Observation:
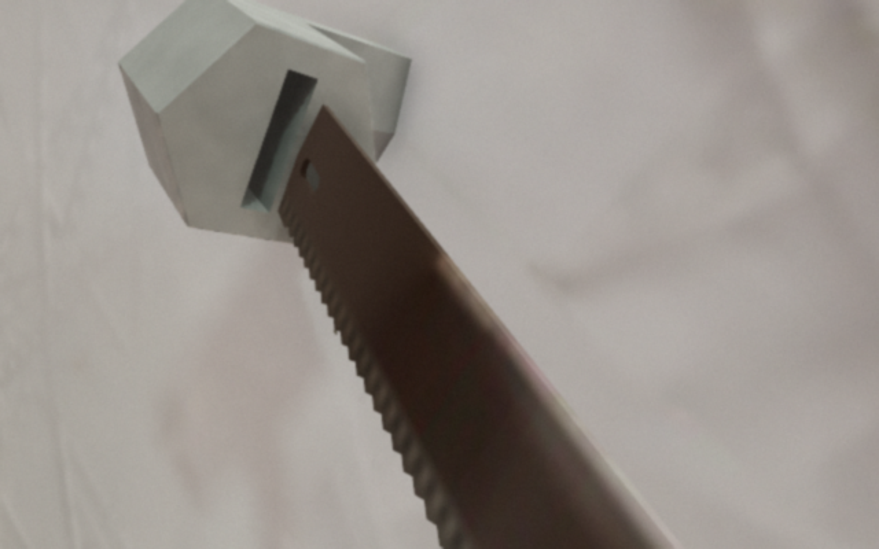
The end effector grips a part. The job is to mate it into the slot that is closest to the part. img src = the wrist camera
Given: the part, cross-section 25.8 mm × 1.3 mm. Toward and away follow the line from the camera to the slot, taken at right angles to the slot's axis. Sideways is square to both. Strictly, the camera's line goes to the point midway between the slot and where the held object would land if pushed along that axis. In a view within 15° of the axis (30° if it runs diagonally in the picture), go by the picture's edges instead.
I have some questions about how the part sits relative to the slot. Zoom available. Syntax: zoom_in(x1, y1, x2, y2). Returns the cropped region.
zoom_in(40, 0, 540, 500)
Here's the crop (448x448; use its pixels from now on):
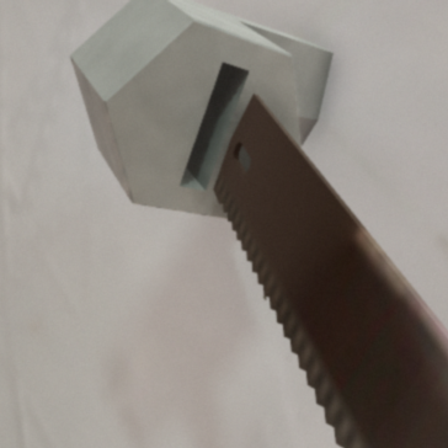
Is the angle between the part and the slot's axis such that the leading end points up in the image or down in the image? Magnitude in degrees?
6° up
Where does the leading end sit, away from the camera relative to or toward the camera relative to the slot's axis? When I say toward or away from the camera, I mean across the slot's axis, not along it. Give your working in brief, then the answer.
Leading end at (233, 140), slot at (213, 129)
Gap along the axis ≈ 3.1 mm
Pushed straight in, it lands at (228, 135)
Its miss has a component of 14.6 px away from the camera
Scale that way ≈ 3.73 px/mm
Offset = 14.6 / 3.73 = 3.9 mm
So: Away
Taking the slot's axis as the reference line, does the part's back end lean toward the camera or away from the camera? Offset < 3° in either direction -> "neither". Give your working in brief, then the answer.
Leading end at (233, 140)
50 mm back along its center line: (300, 248)
If it were straight, that would be at (337, 241)
The difference has a component of 19.5 px toward the camera
At about 4.01 px/mm, that's 19.5 / 4.01 = 4.9 mm
Its back end leans asin(4.9 / 50) = 6° that way, so its leading end points away from the camera
So: Toward
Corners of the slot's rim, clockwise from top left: (222, 61), (249, 70), (205, 191), (179, 186)
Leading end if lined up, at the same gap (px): (218, 134)
